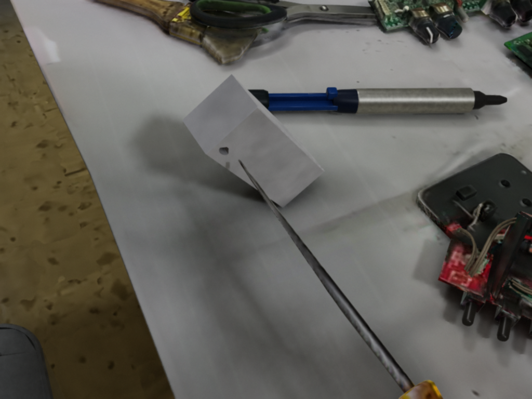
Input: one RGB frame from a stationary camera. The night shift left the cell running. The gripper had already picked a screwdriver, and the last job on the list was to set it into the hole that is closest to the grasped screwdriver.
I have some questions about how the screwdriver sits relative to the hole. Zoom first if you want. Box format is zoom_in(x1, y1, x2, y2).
zoom_in(180, 120, 280, 220)
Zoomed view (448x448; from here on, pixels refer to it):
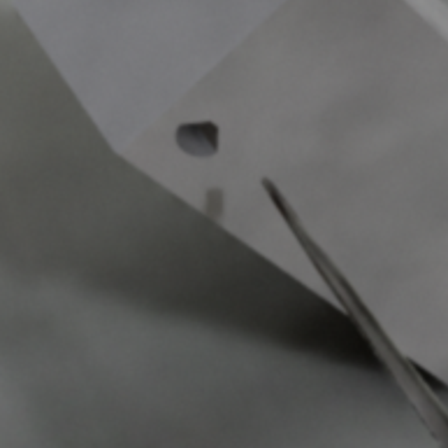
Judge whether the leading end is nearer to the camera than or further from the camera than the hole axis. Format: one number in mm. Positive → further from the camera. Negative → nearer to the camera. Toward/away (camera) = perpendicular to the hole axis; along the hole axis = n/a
+1.4
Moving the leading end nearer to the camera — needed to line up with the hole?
yes
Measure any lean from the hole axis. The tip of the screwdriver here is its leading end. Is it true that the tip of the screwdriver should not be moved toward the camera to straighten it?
Yes
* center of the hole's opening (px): (199,138)
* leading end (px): (265,181)
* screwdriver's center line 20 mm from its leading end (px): (362,317)
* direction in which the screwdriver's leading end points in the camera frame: [-0.52, -0.72, 0.46]
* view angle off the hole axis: 54°
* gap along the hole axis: 8.7 mm
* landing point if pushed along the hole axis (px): (226,127)
